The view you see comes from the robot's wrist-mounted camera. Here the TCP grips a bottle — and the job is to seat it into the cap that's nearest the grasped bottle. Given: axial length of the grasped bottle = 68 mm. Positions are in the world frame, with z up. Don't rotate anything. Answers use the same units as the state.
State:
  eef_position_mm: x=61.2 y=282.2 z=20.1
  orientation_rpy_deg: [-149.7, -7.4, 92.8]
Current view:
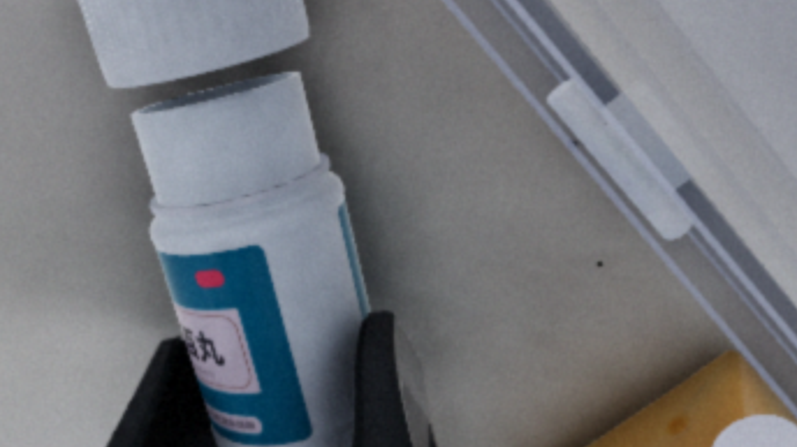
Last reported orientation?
[-149.7, -7.4, 92.8]
